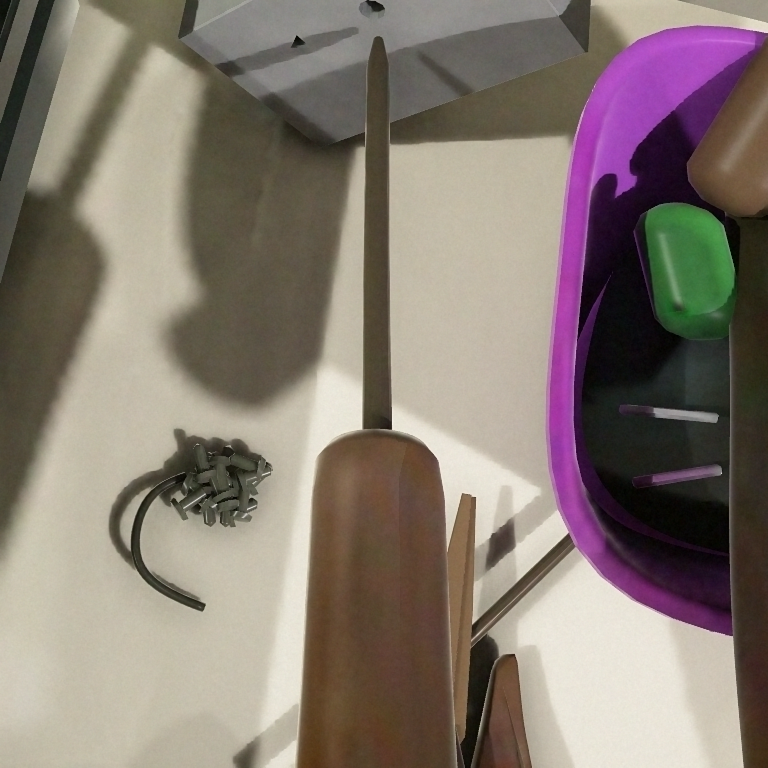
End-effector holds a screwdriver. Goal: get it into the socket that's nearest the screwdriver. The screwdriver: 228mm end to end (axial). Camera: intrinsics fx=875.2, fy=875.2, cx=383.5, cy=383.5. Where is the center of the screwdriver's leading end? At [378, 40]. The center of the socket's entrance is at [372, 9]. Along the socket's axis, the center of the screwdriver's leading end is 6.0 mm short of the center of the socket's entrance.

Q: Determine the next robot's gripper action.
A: Swing the screwdriver's back end 5° left and 11° away from the camera, pivoting on its leading end. Shift the screwdriver 2 mm left and 3 mm toward the camera. Then slide it straight in.
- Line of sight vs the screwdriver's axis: 40°
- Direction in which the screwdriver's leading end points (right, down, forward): [0.00, -0.88, 0.48]
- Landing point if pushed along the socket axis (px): [381, 19]
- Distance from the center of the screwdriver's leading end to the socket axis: 4 mm
